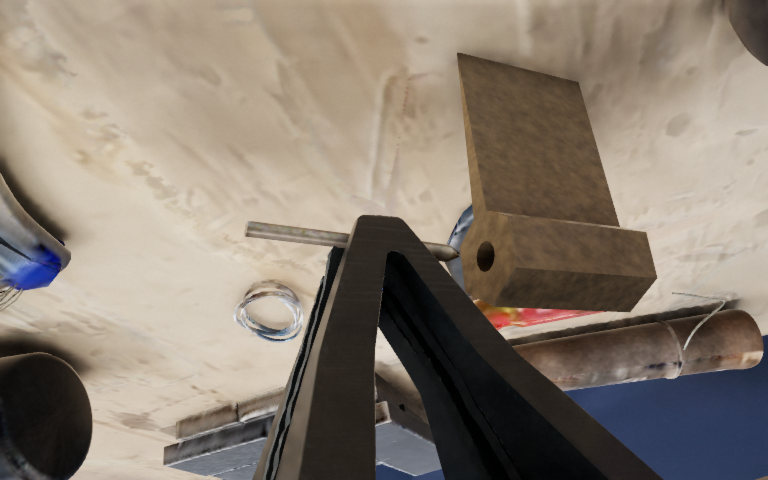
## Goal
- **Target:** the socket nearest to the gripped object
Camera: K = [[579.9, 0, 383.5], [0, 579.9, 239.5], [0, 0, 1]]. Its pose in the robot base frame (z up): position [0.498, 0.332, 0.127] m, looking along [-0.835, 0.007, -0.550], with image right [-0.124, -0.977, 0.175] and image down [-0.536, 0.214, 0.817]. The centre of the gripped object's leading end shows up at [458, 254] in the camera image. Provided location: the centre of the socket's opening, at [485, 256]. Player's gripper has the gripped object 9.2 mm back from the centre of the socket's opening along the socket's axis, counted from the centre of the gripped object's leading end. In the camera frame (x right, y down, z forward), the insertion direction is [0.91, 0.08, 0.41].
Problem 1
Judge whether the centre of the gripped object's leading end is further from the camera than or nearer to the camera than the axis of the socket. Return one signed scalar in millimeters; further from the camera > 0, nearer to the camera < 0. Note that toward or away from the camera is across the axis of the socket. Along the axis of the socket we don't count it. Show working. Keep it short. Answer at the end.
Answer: Leading end at [458, 254], socket at [485, 256]
Gap along the axis ≈ 9.2 mm
Pushed straight in, it lands at [492, 257]
Its miss has a component of 6.7 px nearer to the camera
Scale that way ≈ 2.41 px/mm
Offset = 6.7 / 2.41 = 2.8 mm
Answer: -2.8

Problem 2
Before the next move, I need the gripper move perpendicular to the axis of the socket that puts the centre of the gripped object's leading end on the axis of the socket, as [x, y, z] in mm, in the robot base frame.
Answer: [-1.9, 1.1, -1.7]

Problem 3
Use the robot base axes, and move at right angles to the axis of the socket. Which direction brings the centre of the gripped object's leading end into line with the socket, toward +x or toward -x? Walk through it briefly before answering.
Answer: Move toward the bottom of the picture ≈ -0.1 mm, along [-0.51, 0.29, 0.81]
Move further from the camera ≈ 2.8 mm, along [-0.70, 0.40, -0.59]
x: -0.1 × -0.51 + 2.8 × -0.7 = -1.9 mm
Answer: -x

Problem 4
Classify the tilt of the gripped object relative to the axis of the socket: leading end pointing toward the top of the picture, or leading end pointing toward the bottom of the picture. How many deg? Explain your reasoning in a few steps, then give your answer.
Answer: Leading end at [458, 254]
30 mm back along its center line: [335, 239]
If it were straight, that would be at [335, 244]
The difference has a component of 5.0 px toward the top of the picture
At about 4.79 px/mm, that's 5.0 / 4.79 = 1.0 mm
Its rear end leans asin(1.0 / 30) = 2° that way, so its leading end points toward the bottom of the picture
Answer: Down, 2°

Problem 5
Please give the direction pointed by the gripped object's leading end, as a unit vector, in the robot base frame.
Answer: [-0.51, -0.86, 0.03]
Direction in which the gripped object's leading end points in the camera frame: [0.91, 0.12, 0.40]
